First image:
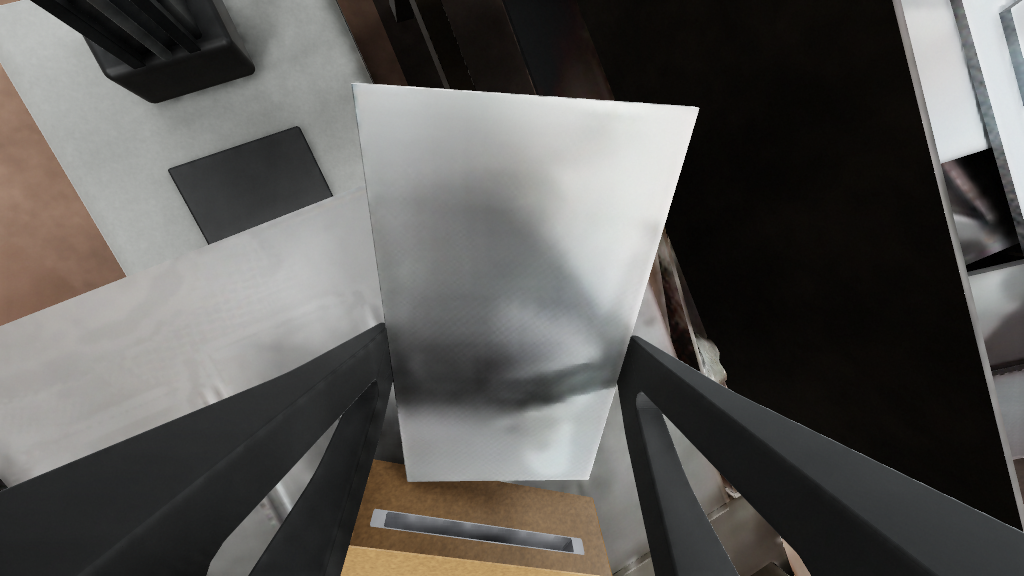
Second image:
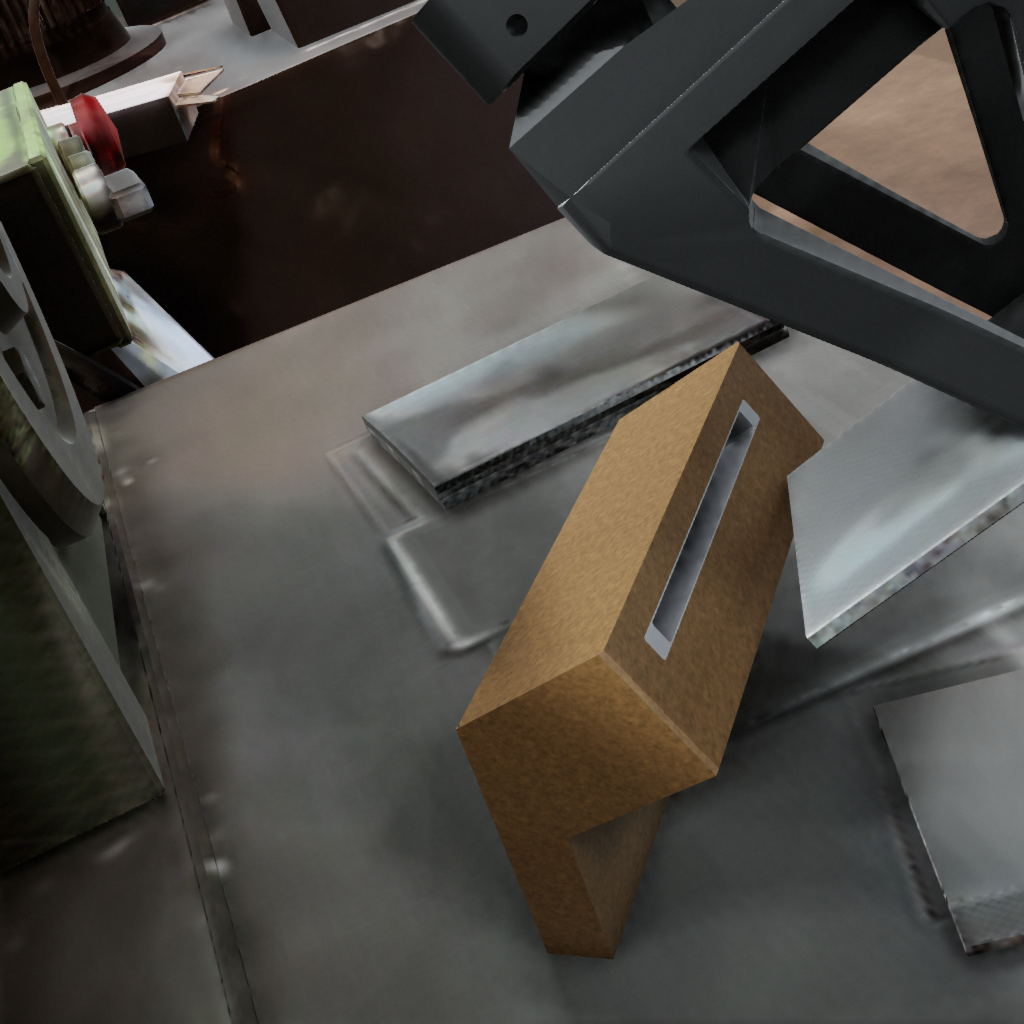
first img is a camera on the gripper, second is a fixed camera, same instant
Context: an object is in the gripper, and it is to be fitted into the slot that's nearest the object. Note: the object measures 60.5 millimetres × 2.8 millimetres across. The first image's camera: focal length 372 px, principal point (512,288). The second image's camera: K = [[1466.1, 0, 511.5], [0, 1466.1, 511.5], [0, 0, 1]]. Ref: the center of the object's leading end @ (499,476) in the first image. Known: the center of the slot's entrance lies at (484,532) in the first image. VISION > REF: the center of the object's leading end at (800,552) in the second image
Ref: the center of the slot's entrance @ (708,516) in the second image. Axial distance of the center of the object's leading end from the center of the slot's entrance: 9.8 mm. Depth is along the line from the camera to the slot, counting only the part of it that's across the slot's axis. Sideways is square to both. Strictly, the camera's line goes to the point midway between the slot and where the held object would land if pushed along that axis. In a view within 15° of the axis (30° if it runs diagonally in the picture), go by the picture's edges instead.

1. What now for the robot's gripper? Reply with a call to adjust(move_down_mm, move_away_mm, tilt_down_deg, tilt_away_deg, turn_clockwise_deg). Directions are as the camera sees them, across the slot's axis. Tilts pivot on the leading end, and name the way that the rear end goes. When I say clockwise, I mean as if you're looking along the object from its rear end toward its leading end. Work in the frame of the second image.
adjust(-12.7, -3.7, 8, -15, 0)
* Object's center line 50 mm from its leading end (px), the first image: (508,366)
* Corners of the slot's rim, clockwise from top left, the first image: (387,511), (571,538), (574,552), (383,527)
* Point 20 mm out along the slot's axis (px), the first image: (507,497)
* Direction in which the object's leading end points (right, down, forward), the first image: [-0.07, 0.85, 0.52]
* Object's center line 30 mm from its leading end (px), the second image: (950,441)
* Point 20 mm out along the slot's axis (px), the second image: (801,463)
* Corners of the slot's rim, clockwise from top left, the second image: (739,410), (754,428), (670,643), (651,623)
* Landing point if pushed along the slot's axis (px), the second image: (755,576)
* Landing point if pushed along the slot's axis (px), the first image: (489,493)
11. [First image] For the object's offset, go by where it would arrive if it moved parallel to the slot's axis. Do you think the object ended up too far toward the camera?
No
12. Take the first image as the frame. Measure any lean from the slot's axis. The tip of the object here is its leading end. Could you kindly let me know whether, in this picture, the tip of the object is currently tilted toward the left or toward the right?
The tip is tilted toward the right.
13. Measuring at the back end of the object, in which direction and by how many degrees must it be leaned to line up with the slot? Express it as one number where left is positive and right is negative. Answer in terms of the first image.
-14°
